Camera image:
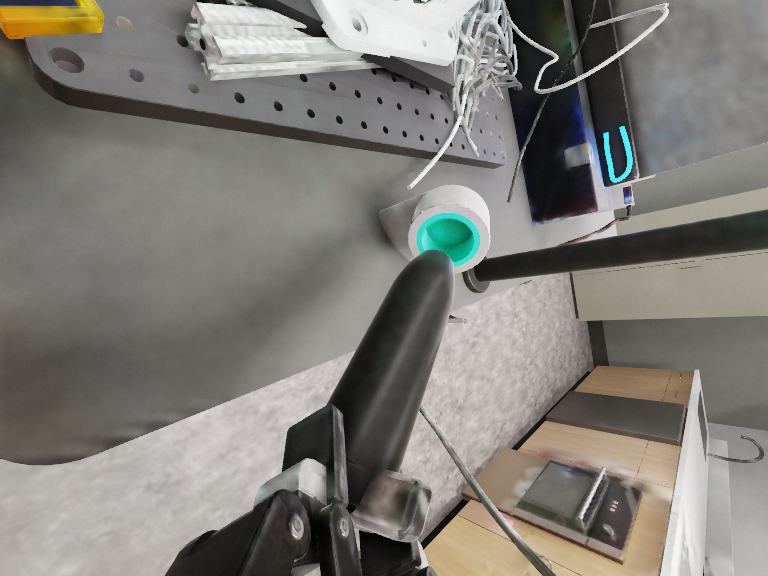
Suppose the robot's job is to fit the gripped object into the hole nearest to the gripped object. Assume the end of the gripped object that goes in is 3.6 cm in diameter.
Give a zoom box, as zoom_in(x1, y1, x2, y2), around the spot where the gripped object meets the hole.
zoom_in(310, 160, 600, 450)
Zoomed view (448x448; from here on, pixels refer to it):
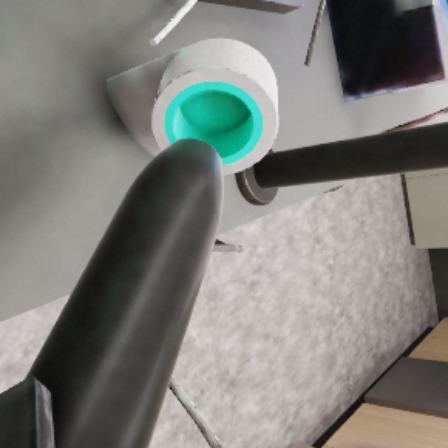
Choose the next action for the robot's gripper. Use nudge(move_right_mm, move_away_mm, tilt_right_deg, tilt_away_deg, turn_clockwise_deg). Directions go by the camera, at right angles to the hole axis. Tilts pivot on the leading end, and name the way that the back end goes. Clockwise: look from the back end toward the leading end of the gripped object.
nudge(5.6, -1.6, 9, -5, 0)
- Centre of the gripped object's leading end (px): [194, 159]
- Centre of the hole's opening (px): [212, 126]
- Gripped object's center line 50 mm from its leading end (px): [159, 241]
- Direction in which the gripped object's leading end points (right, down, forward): [0.37, -0.66, 0.65]
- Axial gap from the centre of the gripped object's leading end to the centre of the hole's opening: 26.9 mm
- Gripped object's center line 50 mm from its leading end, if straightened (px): [179, 238]
